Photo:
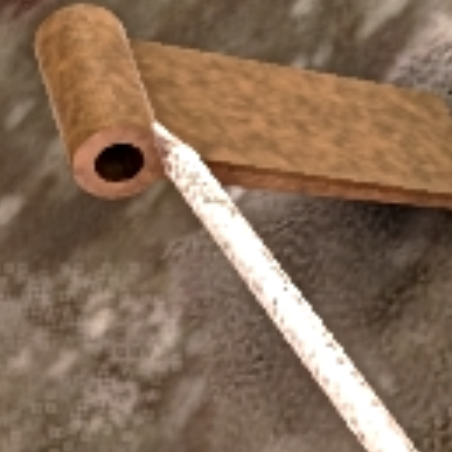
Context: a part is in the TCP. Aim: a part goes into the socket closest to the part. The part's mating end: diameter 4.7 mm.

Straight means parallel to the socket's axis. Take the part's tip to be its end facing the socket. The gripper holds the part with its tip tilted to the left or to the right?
The tip is tilted to the left.
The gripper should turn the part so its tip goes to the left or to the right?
So the tip goes to the right.
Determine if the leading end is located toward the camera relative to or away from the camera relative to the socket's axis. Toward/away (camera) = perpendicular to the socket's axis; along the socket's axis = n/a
Toward
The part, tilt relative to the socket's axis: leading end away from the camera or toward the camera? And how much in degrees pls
Away, 3°
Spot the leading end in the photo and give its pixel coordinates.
[154, 126]
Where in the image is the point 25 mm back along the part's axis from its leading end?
[231, 233]
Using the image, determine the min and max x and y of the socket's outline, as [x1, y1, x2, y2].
[93, 143, 144, 182]
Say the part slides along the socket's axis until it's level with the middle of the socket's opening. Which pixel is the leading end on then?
[152, 120]
